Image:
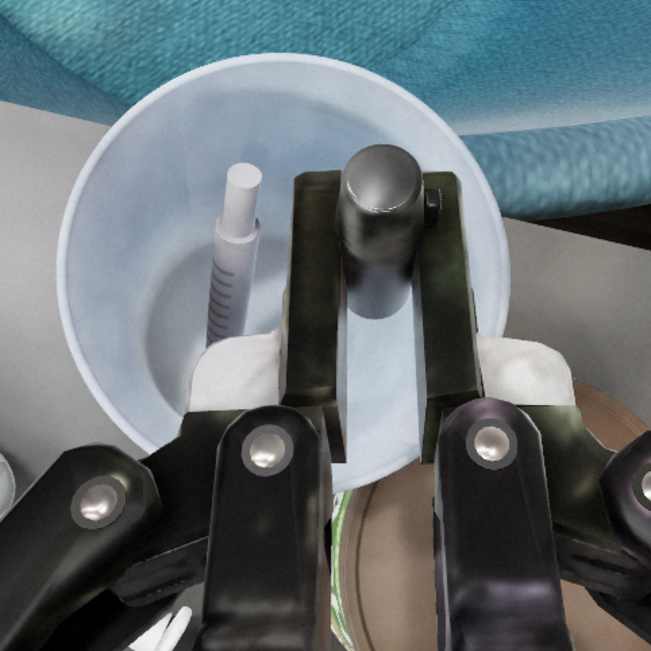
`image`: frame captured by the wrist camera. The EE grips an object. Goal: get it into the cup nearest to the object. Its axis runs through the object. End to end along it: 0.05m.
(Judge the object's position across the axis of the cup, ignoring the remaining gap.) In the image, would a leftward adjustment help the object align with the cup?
Yes
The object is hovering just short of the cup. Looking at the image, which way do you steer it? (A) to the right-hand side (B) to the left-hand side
B
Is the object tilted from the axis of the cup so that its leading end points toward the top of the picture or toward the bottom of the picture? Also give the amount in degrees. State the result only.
5° down
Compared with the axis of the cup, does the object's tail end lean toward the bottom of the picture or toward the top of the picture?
up
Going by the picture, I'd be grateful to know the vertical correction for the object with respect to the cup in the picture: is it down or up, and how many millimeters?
Up, 8.6 mm
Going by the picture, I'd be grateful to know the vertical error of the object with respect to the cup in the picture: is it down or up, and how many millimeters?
Down, 8.6 mm
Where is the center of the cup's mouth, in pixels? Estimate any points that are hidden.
(296, 263)
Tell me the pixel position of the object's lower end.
(374, 285)
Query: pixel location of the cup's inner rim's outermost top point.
(302, 61)
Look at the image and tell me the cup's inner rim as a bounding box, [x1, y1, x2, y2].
[66, 60, 501, 487]
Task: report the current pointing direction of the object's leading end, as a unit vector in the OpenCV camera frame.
[-0.05, 0.31, 0.95]
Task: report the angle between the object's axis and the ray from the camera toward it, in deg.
15
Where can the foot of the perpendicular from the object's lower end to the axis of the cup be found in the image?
(315, 233)
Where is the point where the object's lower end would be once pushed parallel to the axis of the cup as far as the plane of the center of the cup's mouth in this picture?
(348, 308)
